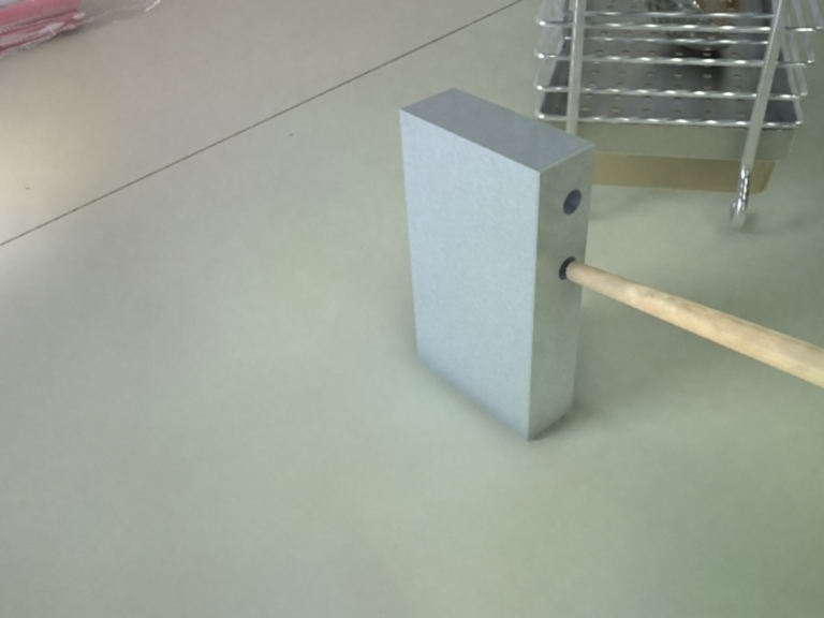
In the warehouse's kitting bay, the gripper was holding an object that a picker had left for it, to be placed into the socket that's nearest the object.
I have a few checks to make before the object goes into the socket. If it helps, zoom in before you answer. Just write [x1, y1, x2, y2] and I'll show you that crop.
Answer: [520, 230, 680, 390]
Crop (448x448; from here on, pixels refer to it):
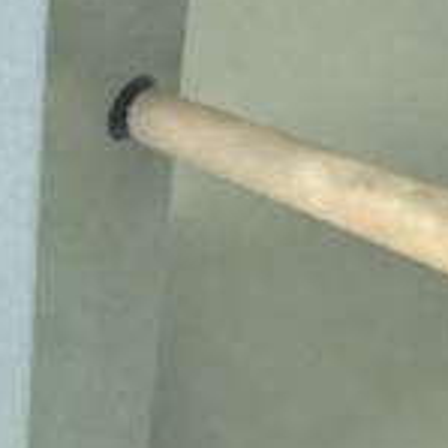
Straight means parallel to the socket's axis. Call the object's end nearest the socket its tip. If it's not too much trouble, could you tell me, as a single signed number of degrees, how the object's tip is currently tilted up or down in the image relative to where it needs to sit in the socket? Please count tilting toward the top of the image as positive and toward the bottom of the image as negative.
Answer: -6°
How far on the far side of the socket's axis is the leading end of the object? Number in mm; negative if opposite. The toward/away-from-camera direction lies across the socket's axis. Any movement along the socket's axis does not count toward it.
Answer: -2.2
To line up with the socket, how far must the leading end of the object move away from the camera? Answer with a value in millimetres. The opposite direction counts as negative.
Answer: +2.2
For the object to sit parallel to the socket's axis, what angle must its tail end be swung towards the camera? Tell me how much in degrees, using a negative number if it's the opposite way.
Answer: -9
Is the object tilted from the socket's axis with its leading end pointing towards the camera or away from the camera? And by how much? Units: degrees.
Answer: away, 9°
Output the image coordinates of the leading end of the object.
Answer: (146, 113)
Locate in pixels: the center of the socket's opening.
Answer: (131, 108)
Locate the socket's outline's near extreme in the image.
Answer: (114, 99)
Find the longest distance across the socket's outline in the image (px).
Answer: 73 px
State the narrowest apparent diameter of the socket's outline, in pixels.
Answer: 38 px
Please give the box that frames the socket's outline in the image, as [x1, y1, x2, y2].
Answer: [106, 75, 156, 141]
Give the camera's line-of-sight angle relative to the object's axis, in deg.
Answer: 51°
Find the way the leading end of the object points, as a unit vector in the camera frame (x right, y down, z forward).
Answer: [-0.58, -0.32, 0.75]
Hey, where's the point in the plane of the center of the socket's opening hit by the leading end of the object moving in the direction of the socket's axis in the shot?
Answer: (119, 99)
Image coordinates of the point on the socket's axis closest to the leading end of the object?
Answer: (157, 122)
